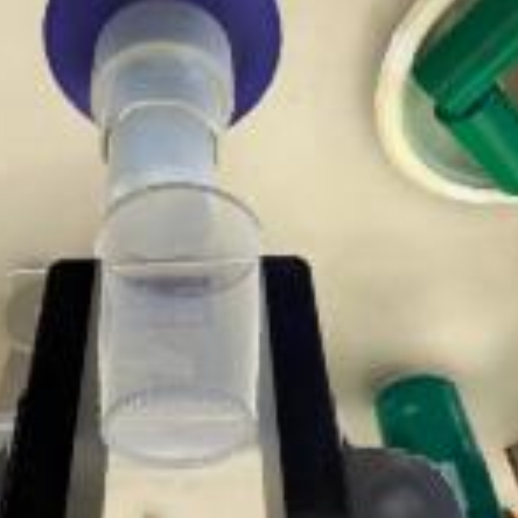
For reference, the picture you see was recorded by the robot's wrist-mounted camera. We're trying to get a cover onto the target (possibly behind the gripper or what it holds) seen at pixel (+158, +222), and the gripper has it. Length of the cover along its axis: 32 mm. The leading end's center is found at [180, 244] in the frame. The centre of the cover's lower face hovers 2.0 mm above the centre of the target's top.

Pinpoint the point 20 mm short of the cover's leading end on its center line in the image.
[179, 353]

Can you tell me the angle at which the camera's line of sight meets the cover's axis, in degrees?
47

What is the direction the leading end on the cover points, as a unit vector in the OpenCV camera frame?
[-0.02, -0.70, 0.71]

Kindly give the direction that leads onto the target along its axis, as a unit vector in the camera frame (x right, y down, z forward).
[-0.03, -0.70, 0.72]

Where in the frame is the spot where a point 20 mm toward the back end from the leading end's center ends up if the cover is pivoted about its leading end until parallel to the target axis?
[180, 353]

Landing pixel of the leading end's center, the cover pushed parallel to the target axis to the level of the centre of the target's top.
[180, 234]

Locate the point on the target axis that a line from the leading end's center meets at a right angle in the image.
[158, 231]

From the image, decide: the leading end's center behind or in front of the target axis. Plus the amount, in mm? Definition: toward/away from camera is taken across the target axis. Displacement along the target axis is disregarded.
3 mm behind

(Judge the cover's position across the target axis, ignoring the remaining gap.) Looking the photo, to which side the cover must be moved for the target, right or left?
Left

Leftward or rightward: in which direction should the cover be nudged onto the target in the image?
Leftward

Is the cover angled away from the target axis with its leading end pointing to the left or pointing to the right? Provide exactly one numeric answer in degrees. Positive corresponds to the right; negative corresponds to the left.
1

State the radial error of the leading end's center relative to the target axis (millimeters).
4

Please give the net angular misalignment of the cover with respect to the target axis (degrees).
1
